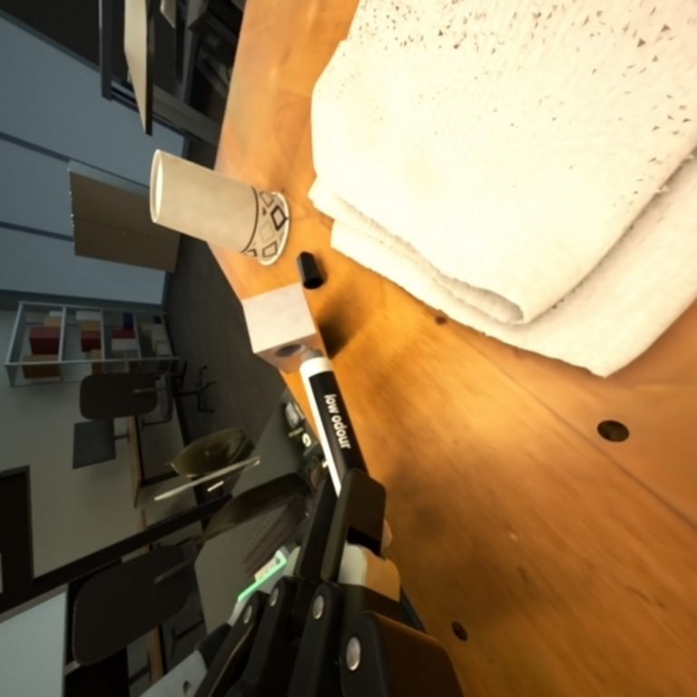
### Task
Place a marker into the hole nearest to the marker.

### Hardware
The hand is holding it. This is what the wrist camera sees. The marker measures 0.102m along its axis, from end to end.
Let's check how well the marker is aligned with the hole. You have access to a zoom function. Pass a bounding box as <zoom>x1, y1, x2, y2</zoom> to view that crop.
<zoom>200, 310, 370, 480</zoom>
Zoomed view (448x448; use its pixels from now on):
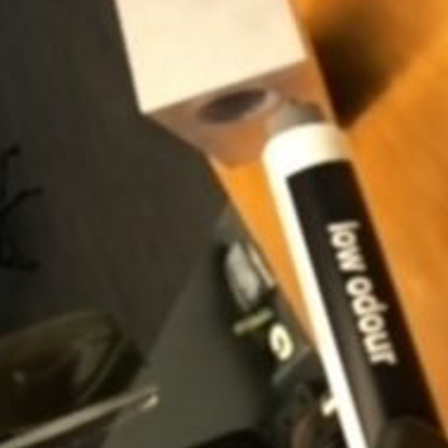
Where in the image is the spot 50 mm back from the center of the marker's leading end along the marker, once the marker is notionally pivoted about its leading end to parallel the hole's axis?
(355, 318)
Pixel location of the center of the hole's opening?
(237, 107)
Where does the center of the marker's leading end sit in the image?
(289, 100)
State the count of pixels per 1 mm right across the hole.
4.4
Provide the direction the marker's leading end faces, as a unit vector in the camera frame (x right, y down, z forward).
[-0.34, -0.86, 0.37]
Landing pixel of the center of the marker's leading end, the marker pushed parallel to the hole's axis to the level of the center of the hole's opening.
(286, 90)
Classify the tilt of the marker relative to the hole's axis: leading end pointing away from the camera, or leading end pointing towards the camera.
away
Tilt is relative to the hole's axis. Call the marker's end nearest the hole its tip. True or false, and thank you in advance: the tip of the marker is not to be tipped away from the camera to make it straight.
True
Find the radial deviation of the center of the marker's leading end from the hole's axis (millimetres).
12.0 mm
